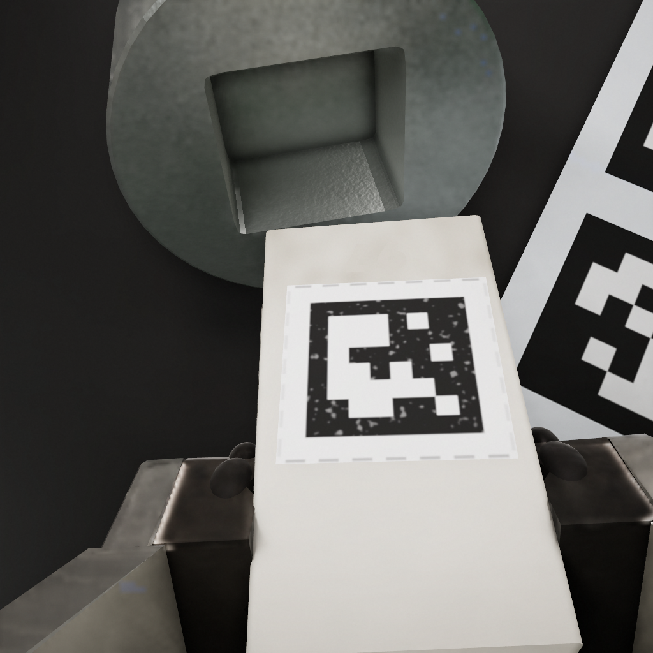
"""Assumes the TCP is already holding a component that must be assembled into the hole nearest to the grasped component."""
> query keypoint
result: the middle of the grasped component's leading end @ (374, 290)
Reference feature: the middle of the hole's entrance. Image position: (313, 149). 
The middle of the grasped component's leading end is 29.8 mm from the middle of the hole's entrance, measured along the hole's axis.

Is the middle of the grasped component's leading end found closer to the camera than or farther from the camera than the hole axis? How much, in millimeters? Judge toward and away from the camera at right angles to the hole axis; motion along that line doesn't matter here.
farther, 7.9 mm
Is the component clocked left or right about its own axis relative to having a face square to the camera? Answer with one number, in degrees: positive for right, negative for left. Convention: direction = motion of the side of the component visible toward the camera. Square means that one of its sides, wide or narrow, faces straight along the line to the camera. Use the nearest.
2
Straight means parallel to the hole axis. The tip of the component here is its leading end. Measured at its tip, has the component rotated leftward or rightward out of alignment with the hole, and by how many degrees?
Rightward, 9°
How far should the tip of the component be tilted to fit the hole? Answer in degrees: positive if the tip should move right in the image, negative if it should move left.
-9°
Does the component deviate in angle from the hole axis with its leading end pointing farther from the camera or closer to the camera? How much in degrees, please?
closer, 2 degrees
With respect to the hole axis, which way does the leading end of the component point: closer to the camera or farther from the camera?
closer
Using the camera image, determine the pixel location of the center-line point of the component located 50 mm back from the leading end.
(404, 629)
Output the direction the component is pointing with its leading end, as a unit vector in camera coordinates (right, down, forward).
[-0.02, -0.78, 0.62]
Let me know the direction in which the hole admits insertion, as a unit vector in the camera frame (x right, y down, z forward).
[-0.17, -0.73, 0.66]
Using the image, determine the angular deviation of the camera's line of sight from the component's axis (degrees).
49 degrees
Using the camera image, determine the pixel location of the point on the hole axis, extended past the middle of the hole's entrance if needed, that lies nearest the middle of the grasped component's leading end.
(344, 260)
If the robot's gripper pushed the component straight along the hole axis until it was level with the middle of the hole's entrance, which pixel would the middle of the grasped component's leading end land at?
(340, 179)
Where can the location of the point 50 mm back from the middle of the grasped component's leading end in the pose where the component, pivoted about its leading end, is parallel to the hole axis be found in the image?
(473, 612)
